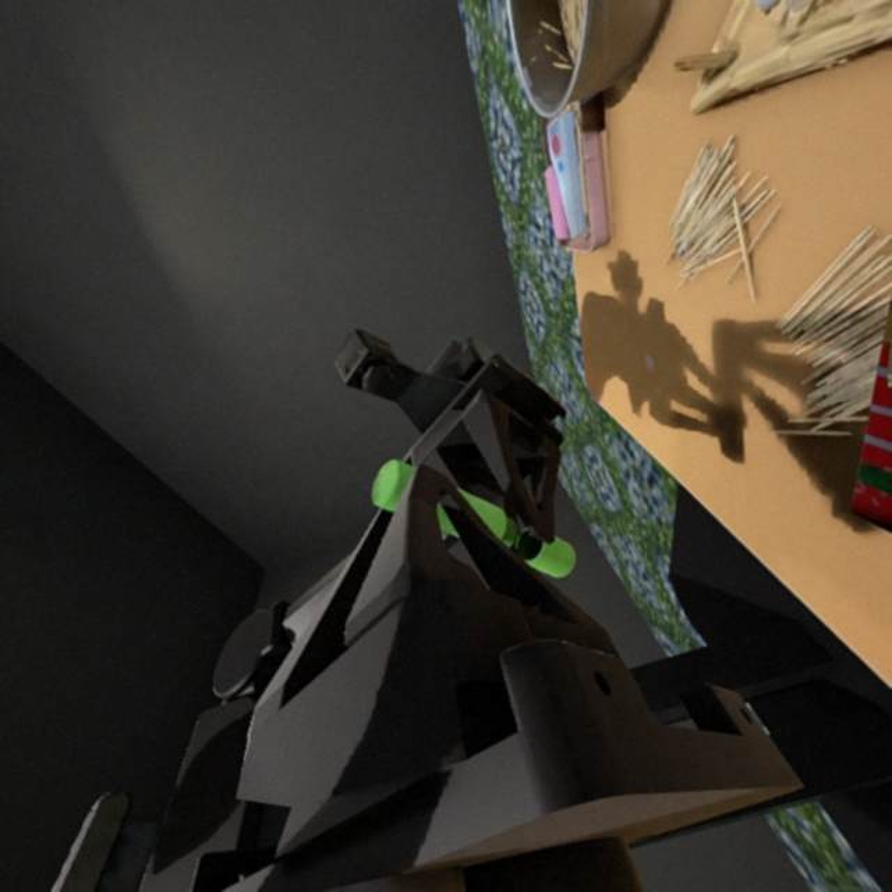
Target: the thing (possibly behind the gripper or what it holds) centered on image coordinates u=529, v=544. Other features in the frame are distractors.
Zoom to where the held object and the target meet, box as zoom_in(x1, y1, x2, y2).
zoom_in(460, 470, 600, 610)
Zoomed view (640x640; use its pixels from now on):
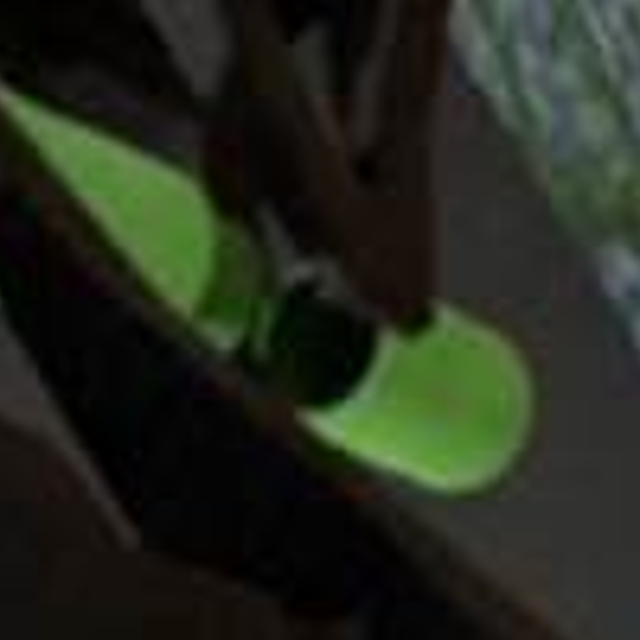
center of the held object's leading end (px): (209, 289)
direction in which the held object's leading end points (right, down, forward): [0.75, 0.41, 0.52]
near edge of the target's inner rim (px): (374, 365)
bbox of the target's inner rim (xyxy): [264, 268, 381, 413]
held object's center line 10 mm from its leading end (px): (143, 261)
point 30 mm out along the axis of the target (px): (123, 242)
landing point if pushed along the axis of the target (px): (318, 342)
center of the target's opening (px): (321, 339)
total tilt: 4°
